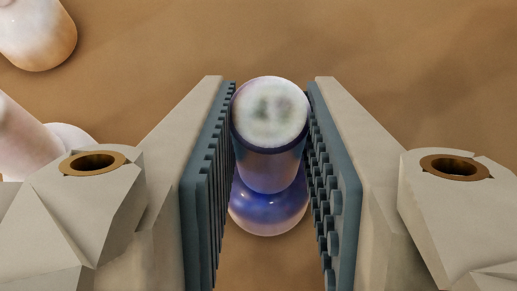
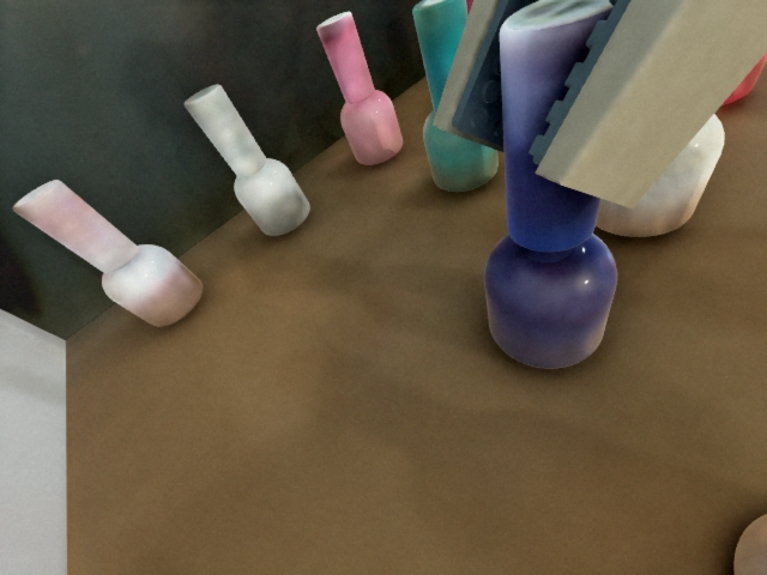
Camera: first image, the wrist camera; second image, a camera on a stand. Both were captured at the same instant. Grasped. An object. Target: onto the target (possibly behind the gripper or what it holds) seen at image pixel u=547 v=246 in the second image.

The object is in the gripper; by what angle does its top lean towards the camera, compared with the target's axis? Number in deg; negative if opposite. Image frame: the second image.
-1
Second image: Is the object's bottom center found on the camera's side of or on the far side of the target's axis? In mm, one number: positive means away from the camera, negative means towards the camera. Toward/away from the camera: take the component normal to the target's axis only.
0.6
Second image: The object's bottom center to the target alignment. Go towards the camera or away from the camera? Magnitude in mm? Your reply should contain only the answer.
Towards, 0.6 mm
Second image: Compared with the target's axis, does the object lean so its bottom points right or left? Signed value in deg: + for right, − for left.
-1
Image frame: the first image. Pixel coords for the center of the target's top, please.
(266, 169)
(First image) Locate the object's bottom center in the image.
(267, 165)
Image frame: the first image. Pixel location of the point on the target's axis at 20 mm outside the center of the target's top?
(266, 145)
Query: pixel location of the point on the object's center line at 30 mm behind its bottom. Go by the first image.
(268, 126)
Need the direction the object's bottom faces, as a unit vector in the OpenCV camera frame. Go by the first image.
[0.01, 0.32, 0.95]
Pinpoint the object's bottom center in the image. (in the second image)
(548, 226)
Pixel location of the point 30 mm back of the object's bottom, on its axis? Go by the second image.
(561, 69)
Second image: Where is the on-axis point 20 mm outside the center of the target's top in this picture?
(552, 167)
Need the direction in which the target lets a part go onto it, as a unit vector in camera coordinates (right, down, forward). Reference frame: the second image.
[0.32, 0.62, 0.72]
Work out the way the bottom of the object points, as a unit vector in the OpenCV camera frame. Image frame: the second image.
[0.30, 0.63, 0.71]
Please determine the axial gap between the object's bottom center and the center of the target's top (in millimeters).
5.4 mm
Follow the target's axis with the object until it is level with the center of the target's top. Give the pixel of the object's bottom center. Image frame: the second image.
(547, 244)
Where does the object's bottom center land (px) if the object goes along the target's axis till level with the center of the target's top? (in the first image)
(267, 170)
